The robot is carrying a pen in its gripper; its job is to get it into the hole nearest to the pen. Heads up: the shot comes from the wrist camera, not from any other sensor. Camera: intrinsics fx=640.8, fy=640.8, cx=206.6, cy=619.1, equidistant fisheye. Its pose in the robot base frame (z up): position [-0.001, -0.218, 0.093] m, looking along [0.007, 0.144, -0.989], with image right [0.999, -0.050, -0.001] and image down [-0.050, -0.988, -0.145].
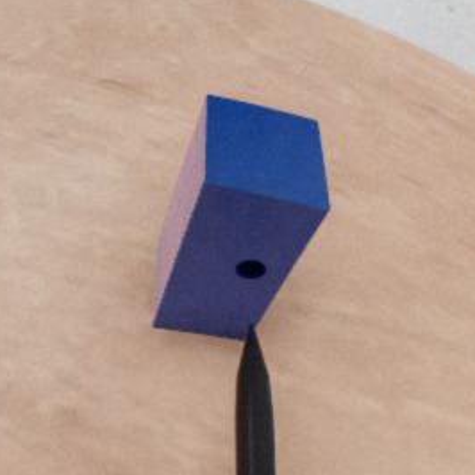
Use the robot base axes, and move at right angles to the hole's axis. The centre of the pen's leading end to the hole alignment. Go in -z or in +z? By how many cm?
+z, 0.18 cm
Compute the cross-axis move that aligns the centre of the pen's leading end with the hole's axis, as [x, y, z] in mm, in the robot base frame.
[0.1, 0.0, 1.8]
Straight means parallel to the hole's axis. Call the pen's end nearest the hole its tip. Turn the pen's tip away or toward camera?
away
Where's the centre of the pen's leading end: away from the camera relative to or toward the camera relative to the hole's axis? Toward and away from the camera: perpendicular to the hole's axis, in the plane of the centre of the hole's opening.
Away
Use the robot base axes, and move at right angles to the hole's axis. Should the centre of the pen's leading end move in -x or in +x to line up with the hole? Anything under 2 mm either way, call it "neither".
neither
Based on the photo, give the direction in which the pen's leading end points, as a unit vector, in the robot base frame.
[0.04, 0.99, 0.12]
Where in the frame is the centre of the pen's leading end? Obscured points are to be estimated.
x=251, y=323
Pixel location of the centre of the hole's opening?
x=250, y=269
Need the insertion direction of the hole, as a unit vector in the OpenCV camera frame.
[0.01, -0.99, 0.14]
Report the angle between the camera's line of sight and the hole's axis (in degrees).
50.4°
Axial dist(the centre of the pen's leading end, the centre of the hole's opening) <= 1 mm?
No
